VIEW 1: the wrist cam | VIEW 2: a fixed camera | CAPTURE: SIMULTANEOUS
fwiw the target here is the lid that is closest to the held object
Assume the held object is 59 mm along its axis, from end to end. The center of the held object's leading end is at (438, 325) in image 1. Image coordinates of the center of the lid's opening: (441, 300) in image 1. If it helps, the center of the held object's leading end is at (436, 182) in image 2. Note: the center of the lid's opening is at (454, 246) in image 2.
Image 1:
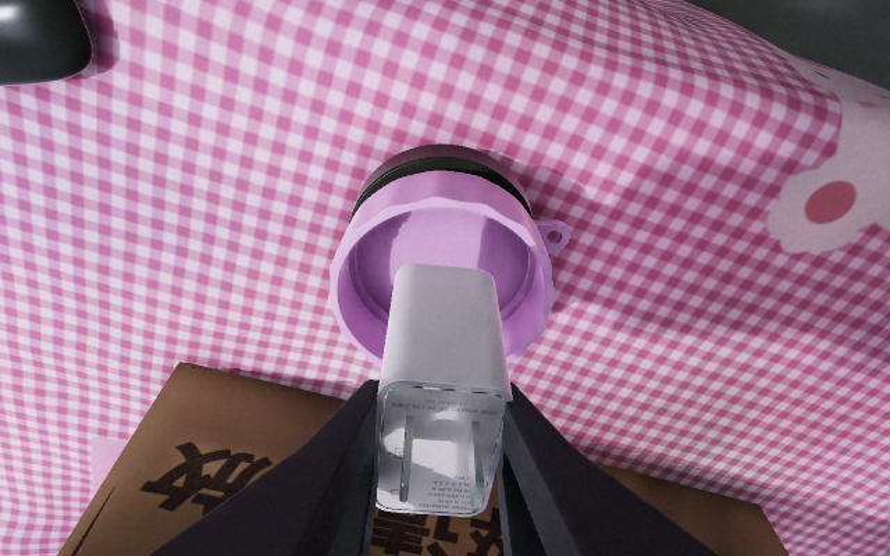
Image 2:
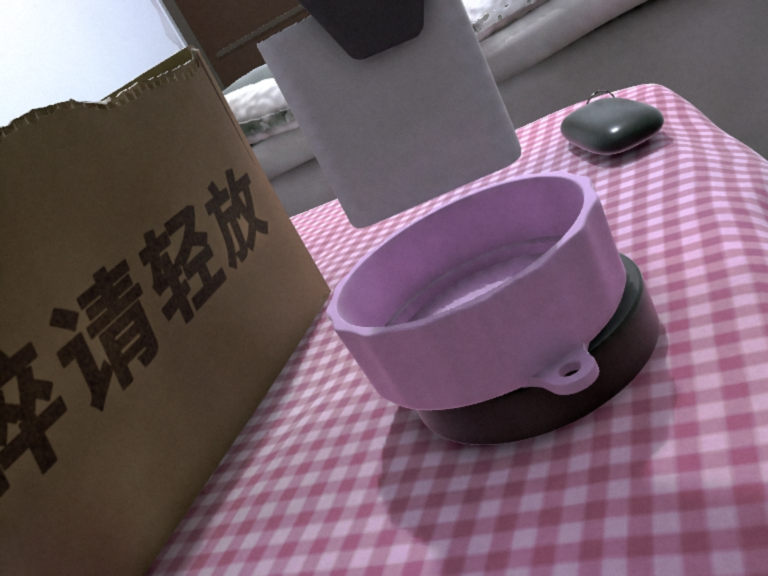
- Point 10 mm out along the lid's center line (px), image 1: (441, 321)
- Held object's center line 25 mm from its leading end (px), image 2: (389, 79)
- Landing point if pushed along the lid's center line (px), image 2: (465, 240)
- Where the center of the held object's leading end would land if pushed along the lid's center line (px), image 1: (439, 292)
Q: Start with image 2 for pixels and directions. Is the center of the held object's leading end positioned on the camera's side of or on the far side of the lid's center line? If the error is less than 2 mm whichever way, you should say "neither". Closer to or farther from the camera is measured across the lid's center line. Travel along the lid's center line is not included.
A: neither
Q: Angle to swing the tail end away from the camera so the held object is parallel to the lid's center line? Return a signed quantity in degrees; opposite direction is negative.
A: 1
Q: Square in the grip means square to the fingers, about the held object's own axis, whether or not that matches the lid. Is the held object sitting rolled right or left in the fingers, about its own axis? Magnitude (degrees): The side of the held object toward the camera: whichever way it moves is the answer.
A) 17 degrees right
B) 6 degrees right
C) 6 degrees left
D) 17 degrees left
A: C
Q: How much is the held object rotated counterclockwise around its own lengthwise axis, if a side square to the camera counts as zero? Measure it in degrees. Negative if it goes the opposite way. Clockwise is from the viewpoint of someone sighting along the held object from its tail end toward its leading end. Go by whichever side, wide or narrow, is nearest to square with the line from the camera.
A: -8
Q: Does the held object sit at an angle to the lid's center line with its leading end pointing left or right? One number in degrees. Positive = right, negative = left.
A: -1
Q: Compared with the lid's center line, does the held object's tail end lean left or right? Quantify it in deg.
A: Right, 1 degree
